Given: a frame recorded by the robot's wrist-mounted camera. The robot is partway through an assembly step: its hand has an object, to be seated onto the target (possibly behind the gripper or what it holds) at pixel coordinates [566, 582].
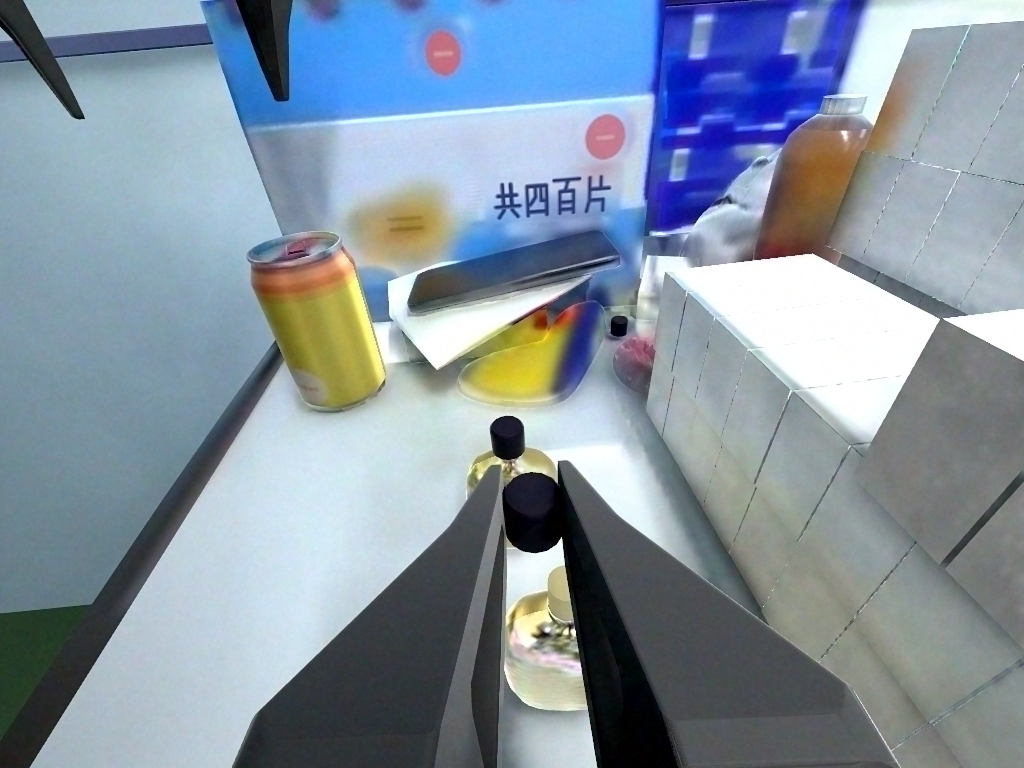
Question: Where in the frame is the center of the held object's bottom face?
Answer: (534, 528)
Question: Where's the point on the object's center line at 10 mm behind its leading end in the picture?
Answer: (532, 503)
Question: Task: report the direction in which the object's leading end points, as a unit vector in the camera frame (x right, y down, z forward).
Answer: [0.07, 0.81, 0.58]
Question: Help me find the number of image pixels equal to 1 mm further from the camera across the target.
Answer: 3.1
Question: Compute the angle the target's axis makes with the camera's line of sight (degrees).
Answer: 30 degrees
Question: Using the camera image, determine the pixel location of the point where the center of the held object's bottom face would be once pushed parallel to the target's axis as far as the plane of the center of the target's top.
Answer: (538, 592)
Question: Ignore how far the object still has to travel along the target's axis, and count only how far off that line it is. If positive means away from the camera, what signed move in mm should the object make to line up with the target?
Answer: +3.2 mm
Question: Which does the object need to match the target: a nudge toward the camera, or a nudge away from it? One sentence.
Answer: It needs a nudge away from the camera.
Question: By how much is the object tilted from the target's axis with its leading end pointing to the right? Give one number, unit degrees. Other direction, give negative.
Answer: 0
